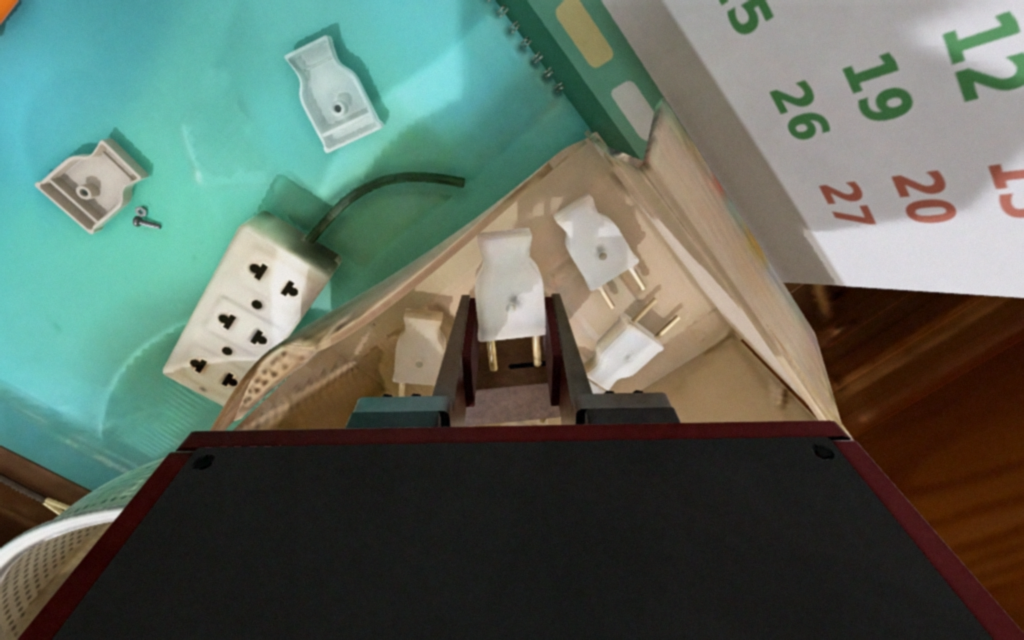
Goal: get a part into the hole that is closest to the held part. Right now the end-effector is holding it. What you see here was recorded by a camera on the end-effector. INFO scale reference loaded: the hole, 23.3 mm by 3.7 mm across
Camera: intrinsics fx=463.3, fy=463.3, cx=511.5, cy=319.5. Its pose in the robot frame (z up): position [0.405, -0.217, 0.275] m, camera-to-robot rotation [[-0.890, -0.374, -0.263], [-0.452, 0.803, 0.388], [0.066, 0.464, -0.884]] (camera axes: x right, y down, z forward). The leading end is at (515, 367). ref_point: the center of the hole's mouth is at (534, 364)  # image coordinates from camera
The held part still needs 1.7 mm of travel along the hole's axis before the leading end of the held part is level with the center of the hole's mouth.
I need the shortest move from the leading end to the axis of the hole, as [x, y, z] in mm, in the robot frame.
[-7.1, -4.4, -3.3]

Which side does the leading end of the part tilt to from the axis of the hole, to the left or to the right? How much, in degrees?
0.2° right

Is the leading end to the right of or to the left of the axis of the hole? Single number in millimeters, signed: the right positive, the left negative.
-8.2

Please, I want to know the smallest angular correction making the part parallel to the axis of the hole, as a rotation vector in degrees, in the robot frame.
[-1, -1, 0]

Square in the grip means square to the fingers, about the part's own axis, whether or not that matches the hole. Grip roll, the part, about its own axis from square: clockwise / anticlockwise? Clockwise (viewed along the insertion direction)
anticlockwise

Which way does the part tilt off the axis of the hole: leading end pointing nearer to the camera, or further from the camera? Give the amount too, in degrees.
1.0° nearer

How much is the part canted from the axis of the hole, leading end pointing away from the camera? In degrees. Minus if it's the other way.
-1.0

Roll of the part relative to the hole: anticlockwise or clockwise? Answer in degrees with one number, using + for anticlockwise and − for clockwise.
1.2

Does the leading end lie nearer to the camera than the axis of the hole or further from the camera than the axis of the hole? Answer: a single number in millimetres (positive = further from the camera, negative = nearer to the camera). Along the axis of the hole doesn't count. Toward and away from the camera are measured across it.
-3.7

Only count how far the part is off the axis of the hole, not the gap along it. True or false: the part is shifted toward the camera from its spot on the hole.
True

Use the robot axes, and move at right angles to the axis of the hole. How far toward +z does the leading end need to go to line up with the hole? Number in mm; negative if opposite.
-3.3
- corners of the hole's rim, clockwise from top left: (508, 364), (559, 359), (560, 364), (508, 369)
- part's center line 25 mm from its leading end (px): (510, 316)
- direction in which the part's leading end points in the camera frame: [0.09, 0.89, 0.45]
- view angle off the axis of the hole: 56.4°
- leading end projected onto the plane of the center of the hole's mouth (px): (516, 370)
